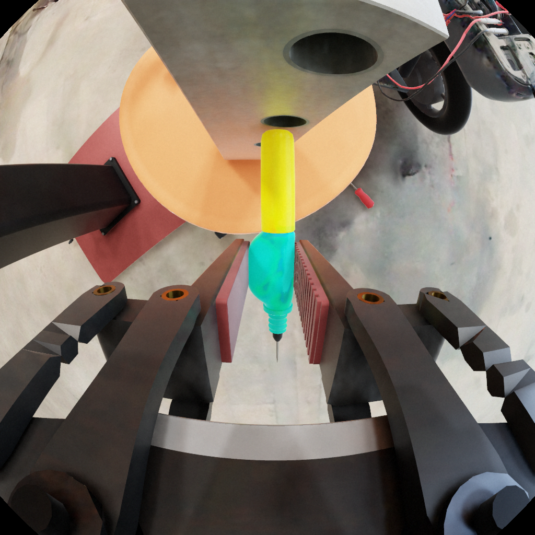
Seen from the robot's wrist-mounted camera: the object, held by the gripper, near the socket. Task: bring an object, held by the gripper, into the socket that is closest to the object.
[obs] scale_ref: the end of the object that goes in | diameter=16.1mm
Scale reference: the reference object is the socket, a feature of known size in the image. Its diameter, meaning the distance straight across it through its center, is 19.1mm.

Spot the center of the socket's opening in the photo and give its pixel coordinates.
(284, 121)
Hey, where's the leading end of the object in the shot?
(277, 130)
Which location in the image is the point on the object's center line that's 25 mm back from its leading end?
(277, 181)
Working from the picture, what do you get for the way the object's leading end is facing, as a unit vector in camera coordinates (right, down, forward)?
[-0.01, -0.94, -0.33]
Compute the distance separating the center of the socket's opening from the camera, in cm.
11.5 cm
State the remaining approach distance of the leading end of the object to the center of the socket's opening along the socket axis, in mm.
2.5 mm
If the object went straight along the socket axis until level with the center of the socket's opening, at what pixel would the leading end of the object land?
(277, 125)
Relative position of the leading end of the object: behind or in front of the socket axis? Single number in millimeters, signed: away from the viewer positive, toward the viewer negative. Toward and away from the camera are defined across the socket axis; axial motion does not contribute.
7.1
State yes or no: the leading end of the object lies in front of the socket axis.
no
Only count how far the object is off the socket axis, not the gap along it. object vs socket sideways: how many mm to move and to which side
3.5 mm, right
